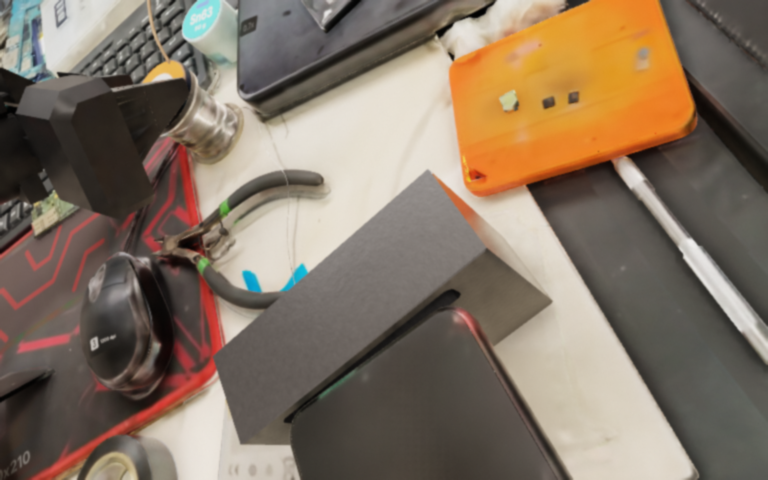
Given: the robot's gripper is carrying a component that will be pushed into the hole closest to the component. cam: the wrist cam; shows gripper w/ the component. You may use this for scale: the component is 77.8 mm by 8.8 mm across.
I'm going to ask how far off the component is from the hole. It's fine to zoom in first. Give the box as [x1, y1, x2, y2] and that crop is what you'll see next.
[190, 100, 570, 480]
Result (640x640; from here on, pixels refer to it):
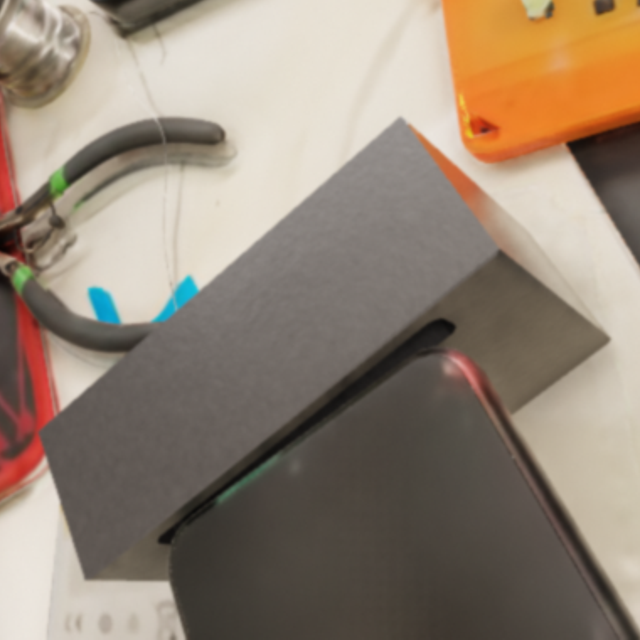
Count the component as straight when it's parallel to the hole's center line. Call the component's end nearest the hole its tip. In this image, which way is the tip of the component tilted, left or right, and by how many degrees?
Right, 3 degrees
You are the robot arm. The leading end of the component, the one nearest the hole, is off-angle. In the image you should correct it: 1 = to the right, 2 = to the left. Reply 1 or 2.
2
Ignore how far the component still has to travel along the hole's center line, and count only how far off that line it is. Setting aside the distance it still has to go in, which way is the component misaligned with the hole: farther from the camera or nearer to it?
Nearer
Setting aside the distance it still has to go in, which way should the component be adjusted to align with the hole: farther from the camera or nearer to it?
Farther
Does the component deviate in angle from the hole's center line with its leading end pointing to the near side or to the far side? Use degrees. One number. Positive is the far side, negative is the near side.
5
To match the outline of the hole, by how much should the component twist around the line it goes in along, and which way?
Anticlockwise, 2°.
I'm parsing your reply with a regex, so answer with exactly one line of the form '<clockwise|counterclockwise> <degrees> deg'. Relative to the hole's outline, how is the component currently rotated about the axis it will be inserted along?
clockwise 2 deg
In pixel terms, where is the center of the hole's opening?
(301, 438)
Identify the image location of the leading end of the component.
(304, 440)
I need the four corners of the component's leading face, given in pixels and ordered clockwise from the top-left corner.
(169, 527), (428, 337), (446, 350), (193, 533)
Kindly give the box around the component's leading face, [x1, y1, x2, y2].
[169, 337, 446, 533]
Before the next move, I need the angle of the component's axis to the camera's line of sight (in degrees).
62°
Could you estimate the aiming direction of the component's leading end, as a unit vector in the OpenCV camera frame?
[-0.37, -0.69, 0.62]
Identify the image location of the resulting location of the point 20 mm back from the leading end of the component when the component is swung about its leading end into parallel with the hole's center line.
(348, 527)
